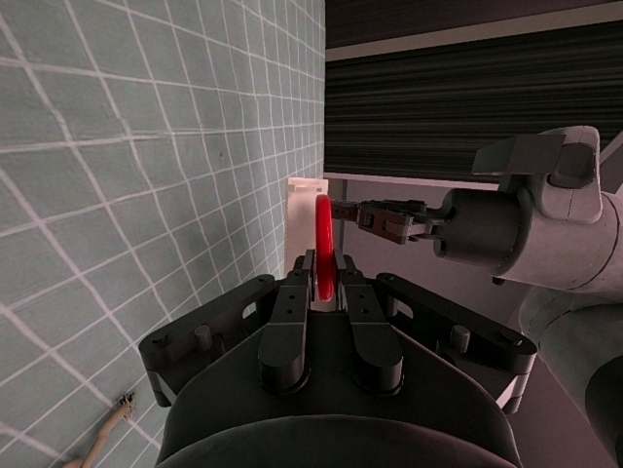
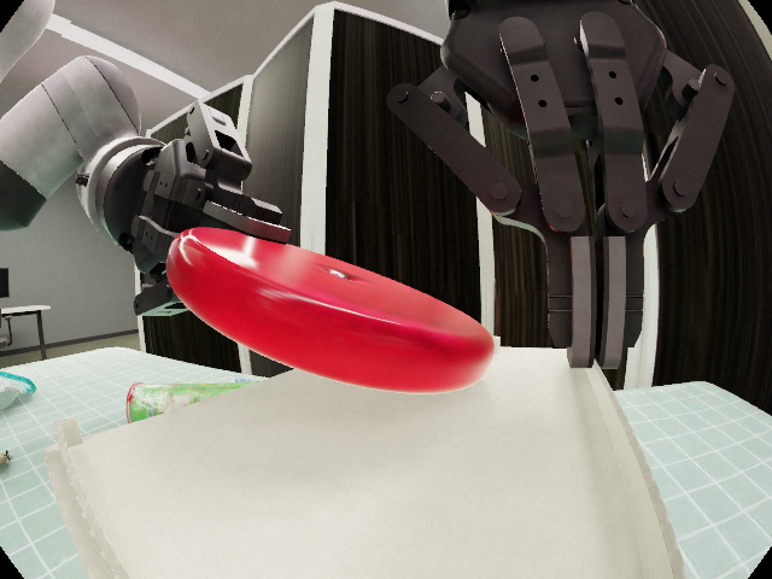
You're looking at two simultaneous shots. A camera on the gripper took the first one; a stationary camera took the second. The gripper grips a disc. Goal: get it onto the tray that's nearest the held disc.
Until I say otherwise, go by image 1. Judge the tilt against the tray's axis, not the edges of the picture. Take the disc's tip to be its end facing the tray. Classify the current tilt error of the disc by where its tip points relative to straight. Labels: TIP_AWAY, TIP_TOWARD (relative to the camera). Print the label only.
TIP_TOWARD
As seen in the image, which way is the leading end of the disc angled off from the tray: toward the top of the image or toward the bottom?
bottom
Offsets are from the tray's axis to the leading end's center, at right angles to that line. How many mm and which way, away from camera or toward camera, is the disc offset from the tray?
31.9 mm toward the camera.
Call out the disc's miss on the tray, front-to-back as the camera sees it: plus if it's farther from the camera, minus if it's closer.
-31.9 mm
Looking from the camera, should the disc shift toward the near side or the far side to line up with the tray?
Far side
